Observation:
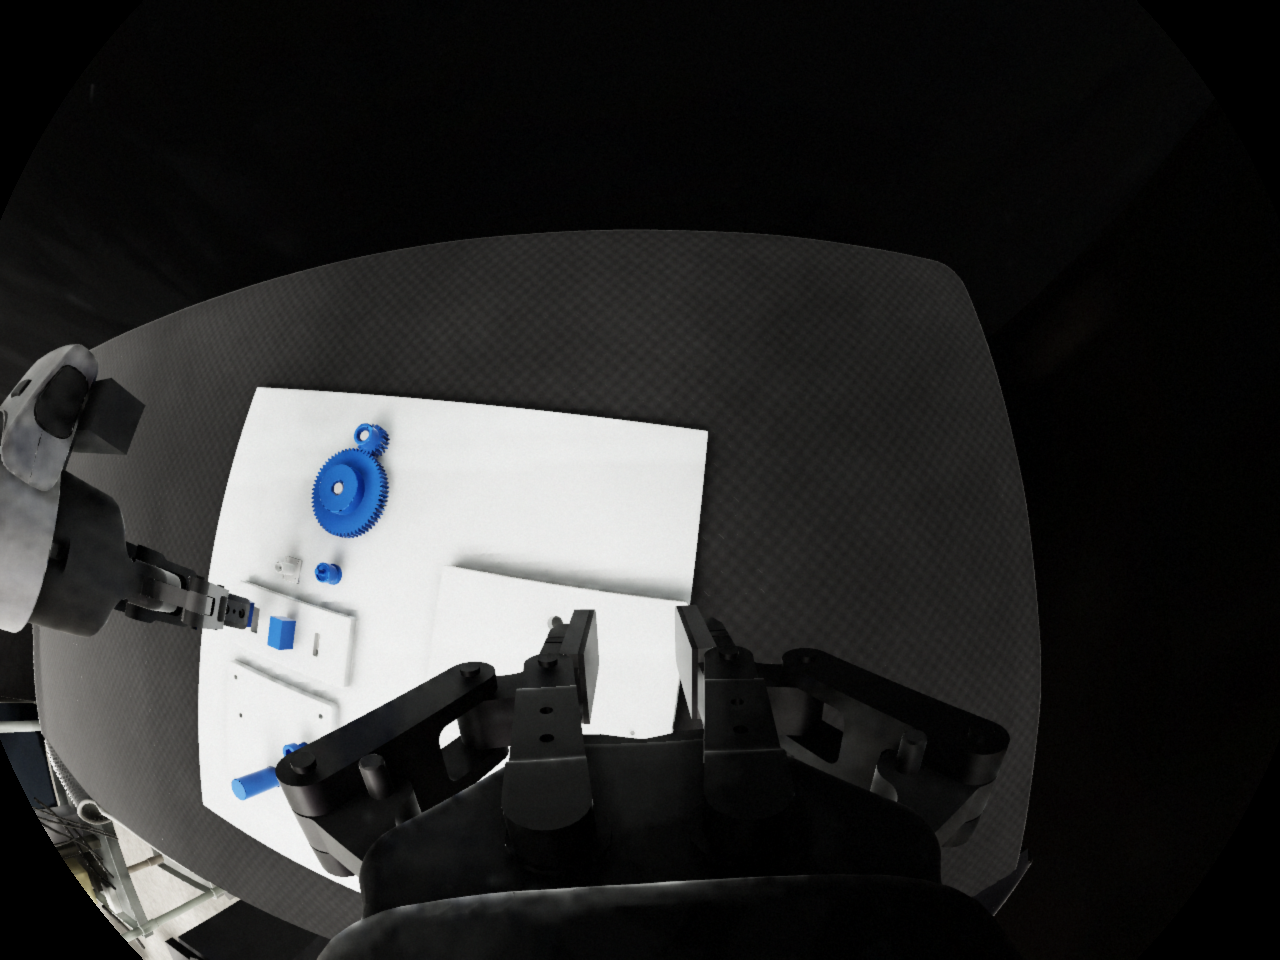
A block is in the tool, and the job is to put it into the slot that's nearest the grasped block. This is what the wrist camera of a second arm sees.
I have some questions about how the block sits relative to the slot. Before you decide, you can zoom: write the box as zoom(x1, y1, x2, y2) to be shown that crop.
zoom(210, 560, 310, 660)
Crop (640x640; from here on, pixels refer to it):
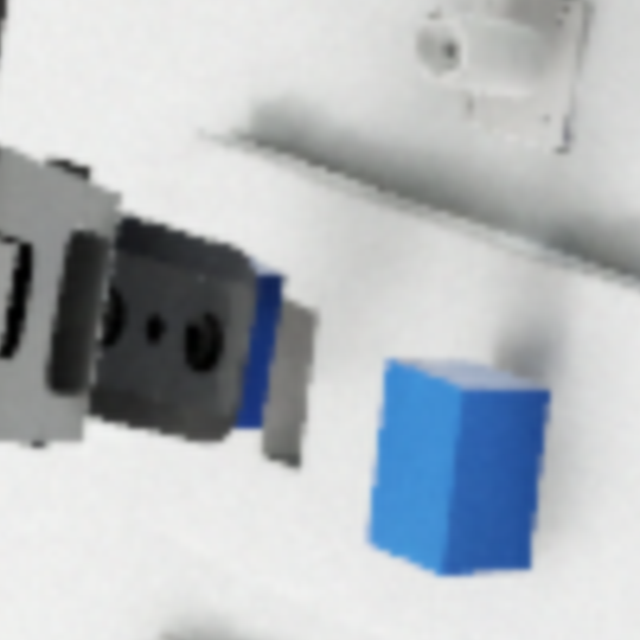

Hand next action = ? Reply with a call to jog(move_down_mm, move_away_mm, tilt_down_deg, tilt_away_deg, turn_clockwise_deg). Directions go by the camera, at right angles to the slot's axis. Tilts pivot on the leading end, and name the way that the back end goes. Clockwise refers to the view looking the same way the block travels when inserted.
jog(4.5, 4.4, 0, 1, -4)

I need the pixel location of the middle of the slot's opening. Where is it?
(287, 383)

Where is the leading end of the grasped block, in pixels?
(255, 343)

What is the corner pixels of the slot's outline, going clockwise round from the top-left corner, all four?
(276, 296), (316, 311), (300, 471), (259, 454)

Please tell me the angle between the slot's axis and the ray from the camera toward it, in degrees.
45.0°

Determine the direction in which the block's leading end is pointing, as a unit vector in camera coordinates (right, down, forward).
[-0.03, 0.25, 0.97]

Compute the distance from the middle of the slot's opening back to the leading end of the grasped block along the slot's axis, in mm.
9.9 mm

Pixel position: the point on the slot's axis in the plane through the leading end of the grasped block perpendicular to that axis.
(232, 381)

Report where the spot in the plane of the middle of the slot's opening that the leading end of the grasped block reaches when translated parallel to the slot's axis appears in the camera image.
(310, 346)
